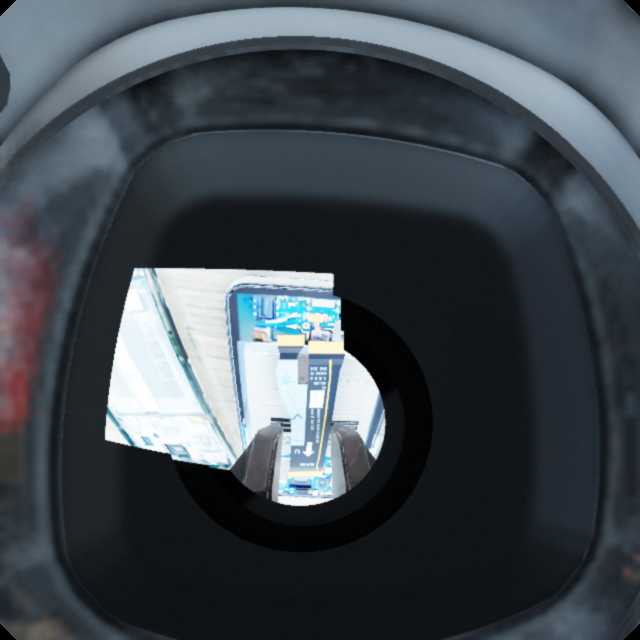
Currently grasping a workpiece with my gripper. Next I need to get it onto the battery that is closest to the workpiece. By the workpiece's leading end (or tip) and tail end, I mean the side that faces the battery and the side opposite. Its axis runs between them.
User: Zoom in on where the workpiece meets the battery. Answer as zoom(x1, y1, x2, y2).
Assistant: zoom(200, 320, 450, 570)
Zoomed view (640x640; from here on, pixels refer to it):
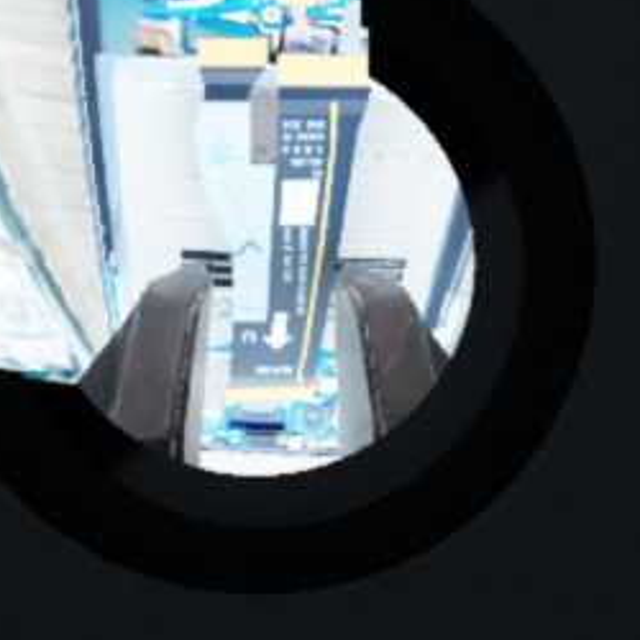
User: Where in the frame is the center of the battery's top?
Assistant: (285, 236)
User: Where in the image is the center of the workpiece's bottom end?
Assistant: (283, 263)
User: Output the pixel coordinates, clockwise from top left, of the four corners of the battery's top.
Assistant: (108, 76), (483, 94), (414, 343), (138, 333)
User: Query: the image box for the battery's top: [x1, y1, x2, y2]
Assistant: [108, 76, 483, 343]
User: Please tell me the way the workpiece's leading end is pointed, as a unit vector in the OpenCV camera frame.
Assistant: [-0.04, -0.51, 0.86]
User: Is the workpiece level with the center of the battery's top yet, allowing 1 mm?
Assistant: no
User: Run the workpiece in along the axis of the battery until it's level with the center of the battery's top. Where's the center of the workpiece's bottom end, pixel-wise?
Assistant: (283, 220)
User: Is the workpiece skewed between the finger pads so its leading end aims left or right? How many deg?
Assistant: Can't tell exactly from this view: somewhere between 15° left and 30° right. I'd look again from closer, or from another side.
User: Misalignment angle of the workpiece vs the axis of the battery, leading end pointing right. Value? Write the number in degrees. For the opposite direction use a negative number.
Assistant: -1
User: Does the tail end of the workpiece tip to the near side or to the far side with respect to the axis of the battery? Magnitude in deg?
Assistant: 0°
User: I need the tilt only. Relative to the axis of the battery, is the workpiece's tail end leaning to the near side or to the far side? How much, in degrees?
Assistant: 0°
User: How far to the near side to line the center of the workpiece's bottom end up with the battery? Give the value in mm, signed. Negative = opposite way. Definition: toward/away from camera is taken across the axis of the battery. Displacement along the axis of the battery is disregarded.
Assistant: -4.4
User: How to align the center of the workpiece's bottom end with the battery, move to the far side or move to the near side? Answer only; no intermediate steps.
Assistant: far side
